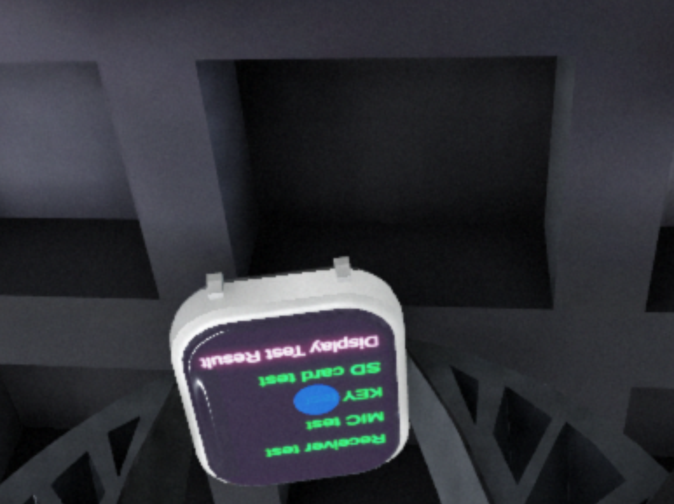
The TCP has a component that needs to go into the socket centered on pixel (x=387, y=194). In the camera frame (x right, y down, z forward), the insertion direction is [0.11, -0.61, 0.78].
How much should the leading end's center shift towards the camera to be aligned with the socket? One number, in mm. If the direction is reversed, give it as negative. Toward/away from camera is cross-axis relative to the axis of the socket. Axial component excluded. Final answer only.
28
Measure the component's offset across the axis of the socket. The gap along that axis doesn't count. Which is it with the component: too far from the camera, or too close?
Too far from the camera, 28 mm.
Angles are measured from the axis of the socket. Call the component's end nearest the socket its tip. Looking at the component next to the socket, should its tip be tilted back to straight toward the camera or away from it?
Its tip should be tilted back toward the camera.
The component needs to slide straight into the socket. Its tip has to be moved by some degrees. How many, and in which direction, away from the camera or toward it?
3 degrees, toward the camera.
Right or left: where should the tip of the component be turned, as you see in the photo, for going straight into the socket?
right
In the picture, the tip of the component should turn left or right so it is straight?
right
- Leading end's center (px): [292, 352]
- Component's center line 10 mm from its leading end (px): [296, 398]
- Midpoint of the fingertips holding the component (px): [291, 343]
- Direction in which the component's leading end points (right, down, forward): [-0.09, -0.59, 0.80]
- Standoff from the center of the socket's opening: 12 mm
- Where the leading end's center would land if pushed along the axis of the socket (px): [301, 299]
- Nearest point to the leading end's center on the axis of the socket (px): [383, 246]
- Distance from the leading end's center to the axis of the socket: 31 mm
